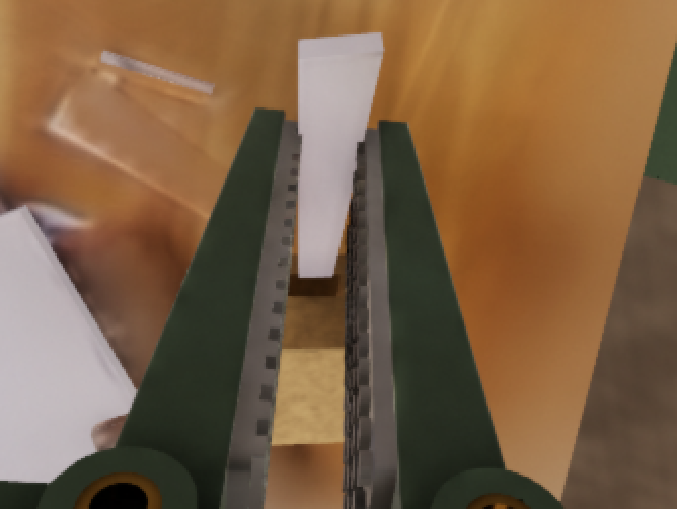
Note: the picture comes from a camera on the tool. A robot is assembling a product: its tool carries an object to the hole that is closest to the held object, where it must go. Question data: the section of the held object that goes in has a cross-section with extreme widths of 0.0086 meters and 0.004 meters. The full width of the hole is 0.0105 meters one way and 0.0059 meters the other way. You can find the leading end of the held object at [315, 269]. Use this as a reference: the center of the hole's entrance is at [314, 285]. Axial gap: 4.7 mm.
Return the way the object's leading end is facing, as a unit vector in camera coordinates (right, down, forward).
[-0.12, 0.66, 0.74]
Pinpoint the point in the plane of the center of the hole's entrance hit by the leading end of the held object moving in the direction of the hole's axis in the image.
[313, 286]
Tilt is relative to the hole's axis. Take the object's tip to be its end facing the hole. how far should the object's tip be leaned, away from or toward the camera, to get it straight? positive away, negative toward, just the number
-11°
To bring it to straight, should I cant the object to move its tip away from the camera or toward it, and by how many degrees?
Tip toward the camera, 11°
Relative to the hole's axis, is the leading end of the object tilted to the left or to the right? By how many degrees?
0°
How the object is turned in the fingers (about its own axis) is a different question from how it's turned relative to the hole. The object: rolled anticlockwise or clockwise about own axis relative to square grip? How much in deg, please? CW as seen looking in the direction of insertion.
5° anticlockwise
